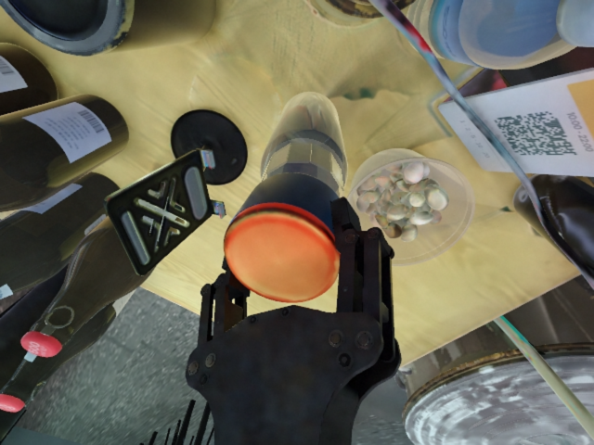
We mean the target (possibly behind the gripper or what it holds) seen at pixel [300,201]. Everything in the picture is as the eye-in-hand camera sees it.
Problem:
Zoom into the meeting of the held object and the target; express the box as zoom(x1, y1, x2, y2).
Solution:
zoom(200, 100, 400, 300)
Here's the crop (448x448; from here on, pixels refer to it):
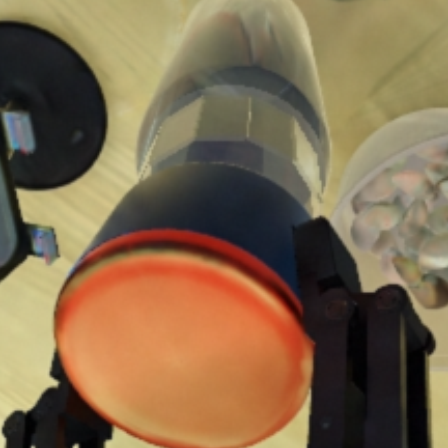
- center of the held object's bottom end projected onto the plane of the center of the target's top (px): (217, 246)
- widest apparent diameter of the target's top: 196 px
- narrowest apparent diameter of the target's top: 169 px

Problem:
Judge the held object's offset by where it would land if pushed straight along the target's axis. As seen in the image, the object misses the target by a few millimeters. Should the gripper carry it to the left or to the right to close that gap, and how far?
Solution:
To the right, 1 mm

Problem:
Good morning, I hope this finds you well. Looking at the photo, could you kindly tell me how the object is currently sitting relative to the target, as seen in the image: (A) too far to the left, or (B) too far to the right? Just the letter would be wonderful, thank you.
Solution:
A
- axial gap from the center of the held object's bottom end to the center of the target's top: 11 mm

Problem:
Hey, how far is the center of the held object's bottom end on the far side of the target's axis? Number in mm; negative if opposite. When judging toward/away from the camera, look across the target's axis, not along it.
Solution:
7

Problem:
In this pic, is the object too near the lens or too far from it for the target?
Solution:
Too far
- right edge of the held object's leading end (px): (328, 290)
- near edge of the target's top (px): (236, 133)

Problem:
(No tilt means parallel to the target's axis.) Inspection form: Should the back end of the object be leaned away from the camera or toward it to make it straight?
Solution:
The back end should be leaned 2° away from the camera.

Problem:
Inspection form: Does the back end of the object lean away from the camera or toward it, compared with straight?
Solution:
The back end leans 2° toward the camera.
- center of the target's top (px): (225, 226)

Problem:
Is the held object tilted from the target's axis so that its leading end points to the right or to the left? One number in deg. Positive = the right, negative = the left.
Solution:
8

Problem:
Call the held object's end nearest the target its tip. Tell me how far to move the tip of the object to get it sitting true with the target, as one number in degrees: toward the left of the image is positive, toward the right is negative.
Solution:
8°
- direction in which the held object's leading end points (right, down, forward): [0.20, -0.51, 0.84]
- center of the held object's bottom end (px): (215, 268)
